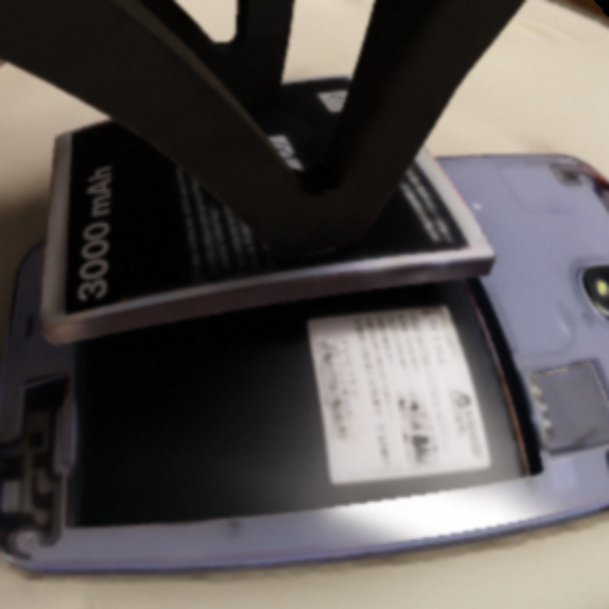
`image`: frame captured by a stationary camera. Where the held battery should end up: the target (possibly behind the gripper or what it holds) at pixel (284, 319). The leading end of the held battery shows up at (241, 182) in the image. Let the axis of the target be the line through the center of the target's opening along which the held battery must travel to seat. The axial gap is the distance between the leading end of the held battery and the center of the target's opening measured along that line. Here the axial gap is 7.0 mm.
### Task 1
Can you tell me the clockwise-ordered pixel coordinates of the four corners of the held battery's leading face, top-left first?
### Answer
(62, 150), (362, 88), (491, 277), (50, 347)

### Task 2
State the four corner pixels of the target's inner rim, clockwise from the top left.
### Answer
(80, 236), (420, 170), (546, 475), (65, 529)

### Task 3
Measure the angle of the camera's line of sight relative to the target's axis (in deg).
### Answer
34°

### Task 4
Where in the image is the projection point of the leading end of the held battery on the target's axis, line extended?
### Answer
(281, 294)

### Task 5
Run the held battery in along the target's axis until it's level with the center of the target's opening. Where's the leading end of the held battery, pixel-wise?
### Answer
(247, 207)

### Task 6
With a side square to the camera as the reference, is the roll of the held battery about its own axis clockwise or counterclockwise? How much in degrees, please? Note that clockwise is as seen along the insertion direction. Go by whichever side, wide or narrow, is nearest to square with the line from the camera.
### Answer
Counterclockwise, 6°

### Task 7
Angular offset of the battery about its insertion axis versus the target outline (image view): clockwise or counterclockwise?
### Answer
counterclockwise

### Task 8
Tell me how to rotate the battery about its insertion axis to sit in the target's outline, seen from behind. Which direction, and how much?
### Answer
Clockwise, 2 degrees

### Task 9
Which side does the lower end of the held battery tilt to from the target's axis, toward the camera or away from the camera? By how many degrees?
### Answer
0°

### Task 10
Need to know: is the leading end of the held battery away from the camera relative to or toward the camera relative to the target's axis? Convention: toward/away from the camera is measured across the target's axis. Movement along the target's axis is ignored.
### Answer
Away
